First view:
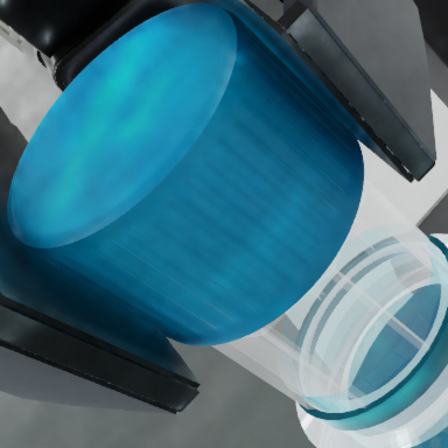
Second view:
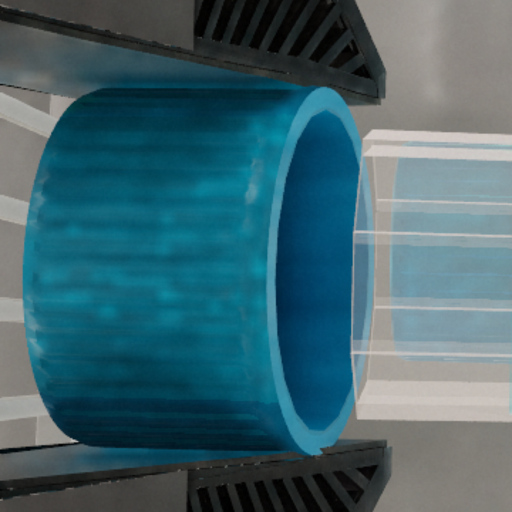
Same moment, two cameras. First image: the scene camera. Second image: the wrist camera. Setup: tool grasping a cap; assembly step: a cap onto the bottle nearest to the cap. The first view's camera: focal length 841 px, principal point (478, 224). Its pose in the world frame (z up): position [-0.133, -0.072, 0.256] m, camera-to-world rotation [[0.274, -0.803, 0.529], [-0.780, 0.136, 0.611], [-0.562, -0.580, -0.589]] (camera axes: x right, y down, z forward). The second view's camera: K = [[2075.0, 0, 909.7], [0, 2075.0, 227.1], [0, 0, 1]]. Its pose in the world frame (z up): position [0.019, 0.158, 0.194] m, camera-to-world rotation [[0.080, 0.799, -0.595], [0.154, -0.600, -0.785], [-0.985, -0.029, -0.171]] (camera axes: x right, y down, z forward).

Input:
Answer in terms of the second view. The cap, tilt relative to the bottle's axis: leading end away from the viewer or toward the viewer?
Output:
toward
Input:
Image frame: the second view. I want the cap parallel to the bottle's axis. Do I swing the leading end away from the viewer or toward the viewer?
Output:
away
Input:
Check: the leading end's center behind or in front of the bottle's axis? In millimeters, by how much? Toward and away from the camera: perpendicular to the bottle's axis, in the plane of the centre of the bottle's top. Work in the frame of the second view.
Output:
3.5 mm in front
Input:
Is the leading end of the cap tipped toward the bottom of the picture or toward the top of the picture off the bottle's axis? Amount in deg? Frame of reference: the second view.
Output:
0.7 deg up
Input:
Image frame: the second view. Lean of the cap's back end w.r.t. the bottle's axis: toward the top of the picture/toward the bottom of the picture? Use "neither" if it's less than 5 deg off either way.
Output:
neither
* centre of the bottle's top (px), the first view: (277, 246)
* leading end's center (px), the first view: (251, 220)
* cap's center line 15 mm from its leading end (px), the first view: (156, 144)
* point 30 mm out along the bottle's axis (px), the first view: (52, 65)
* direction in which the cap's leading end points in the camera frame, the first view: [0.46, 0.52, 0.72]
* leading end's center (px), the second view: (326, 271)
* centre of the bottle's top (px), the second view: (364, 272)
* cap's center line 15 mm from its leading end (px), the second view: (151, 269)
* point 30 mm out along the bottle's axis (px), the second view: (1, 263)
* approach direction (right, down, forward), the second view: [0.98, 0.03, 0.17]
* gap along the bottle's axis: 2.8 mm
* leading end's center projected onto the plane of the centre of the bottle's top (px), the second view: (361, 272)
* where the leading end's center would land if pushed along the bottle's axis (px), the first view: (269, 235)
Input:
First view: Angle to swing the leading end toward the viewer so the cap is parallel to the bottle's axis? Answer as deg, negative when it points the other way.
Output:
+9.8
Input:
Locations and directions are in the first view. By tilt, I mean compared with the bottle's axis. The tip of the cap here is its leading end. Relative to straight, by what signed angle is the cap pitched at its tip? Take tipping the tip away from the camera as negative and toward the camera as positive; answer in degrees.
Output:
-9.8°
